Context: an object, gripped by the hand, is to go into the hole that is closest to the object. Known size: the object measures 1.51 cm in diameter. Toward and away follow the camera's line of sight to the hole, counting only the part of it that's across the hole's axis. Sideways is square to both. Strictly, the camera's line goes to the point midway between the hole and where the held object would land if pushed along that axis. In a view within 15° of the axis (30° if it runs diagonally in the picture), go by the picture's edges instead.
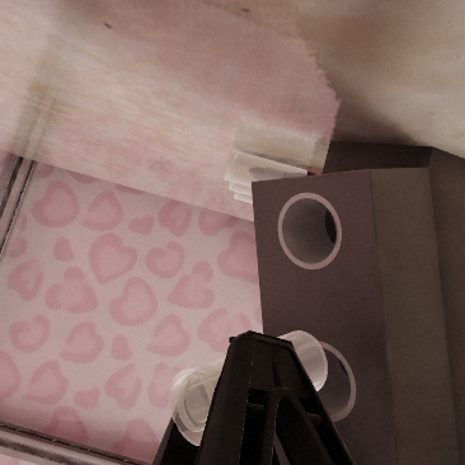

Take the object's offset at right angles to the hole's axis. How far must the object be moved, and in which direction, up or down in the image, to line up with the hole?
6 mm down
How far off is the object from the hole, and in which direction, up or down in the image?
6 mm up
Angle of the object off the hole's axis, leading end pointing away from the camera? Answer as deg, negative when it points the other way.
-2
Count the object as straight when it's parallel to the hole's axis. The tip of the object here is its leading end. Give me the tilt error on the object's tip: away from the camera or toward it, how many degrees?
Toward the camera, 2°
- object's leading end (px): (303, 361)
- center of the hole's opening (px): (321, 380)
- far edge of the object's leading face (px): (284, 372)
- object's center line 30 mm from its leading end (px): (215, 396)
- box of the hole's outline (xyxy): [294, 346, 350, 415]
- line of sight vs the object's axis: 42 deg
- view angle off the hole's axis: 39 deg
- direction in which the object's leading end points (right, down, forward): [0.67, 0.04, 0.74]
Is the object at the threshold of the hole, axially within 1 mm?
no
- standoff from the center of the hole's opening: 0.006 m
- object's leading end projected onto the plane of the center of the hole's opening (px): (316, 354)
